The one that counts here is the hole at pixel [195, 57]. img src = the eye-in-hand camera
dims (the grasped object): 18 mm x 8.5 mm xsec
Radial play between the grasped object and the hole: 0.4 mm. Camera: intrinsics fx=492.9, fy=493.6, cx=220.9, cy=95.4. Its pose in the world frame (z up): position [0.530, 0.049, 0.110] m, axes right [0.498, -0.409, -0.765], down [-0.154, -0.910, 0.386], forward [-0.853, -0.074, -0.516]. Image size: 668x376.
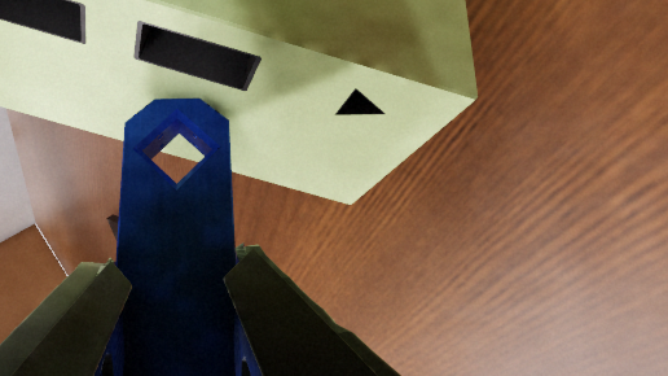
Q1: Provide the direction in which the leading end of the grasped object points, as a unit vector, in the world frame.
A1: [-0.29, 0.78, -0.56]

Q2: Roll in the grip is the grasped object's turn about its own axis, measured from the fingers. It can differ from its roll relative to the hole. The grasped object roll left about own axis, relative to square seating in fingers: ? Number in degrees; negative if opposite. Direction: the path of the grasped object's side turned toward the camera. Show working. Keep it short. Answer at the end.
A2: Across its leading end, its midline runs from [147, 109] to [209, 107]
Square in the fingers, that would run from [147, 108] to [209, 108]
So it's rolled about 2° left
So: 2

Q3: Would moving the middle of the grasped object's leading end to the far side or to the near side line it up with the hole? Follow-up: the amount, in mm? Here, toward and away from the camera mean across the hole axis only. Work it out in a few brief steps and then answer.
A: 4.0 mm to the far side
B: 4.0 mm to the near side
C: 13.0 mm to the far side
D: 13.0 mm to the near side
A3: Leading end at [178, 108], hole at [195, 57]
Gap along the axis ≈ 2.2 mm
Pushed straight in, it lands at [181, 99]
Its miss has a component of 43.2 px to the far side
Scale that way ≈ 3.33 px/mm
Offset = 43.2 / 3.33 = 13.0 mm
So: D

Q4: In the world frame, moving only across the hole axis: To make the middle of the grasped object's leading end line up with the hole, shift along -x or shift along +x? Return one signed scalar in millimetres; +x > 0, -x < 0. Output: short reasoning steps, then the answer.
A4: Move right ≈ 0.2 mm, along [0.37, -0.66, -0.66]
Move to the far side ≈ -13.0 mm, along [-0.89, -0.45, -0.04]
x: 0.2 × 0.37 + -13.0 × -0.89 = 11.6 mm
So: 11.6

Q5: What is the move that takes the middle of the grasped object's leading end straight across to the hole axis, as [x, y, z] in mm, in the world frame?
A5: [11.6, 5.7, 0.4]

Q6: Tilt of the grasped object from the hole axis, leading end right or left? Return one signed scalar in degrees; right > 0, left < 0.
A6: -14

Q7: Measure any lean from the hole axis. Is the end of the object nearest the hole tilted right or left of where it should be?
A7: left

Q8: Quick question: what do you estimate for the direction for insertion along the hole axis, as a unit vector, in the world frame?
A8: [-0.27, 0.60, -0.75]

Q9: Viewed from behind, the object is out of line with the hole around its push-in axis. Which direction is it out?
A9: Counterclockwise

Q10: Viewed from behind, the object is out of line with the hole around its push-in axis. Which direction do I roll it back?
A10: Clockwise

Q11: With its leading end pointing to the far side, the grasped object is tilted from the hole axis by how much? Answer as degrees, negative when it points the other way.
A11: -4

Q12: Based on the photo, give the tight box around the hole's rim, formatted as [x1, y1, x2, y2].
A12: [138, 23, 256, 89]

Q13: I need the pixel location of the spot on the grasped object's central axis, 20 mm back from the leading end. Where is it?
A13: [177, 216]

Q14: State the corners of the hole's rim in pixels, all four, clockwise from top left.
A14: [142, 23], [256, 57], [242, 89], [138, 58]

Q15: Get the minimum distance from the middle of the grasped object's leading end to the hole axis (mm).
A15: 13.0
